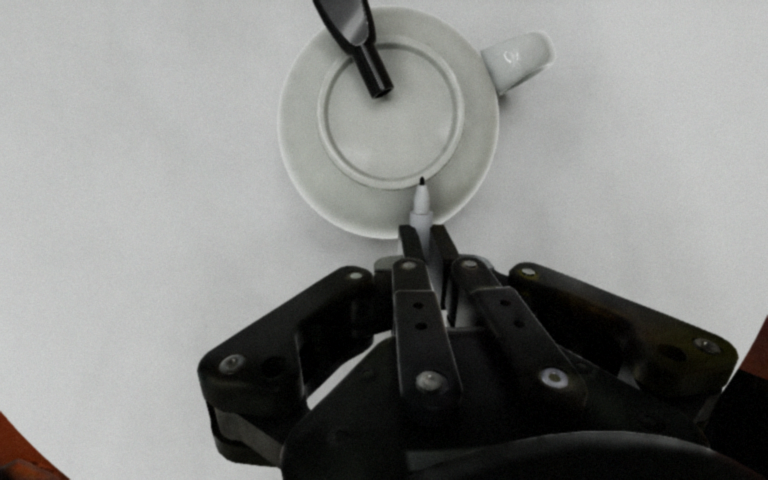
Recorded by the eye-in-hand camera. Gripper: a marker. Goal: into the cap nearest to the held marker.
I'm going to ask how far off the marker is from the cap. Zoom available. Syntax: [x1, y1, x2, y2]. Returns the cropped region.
[320, 80, 510, 270]
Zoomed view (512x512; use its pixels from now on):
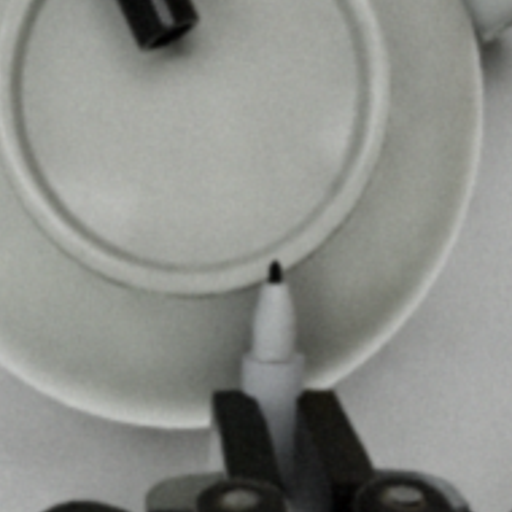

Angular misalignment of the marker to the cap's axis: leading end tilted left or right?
Right

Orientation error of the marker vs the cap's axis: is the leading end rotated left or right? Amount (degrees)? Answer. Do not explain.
Right, 26°

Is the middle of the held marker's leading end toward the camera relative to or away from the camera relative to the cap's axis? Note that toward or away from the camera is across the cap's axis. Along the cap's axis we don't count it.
Away

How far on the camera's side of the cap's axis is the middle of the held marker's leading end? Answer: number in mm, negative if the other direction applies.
-4

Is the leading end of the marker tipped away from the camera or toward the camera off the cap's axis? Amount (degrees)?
Toward, 7°
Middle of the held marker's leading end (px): x=275, y=257
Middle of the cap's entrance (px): x=170, y=35
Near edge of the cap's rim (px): x=168, y=30
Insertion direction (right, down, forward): [-0.44, -0.89, -0.13]
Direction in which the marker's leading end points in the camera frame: [0.00, -0.96, -0.29]
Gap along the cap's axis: 37 mm
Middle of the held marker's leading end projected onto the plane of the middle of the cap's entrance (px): x=174, y=40
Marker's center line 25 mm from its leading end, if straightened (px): x=341, y=398
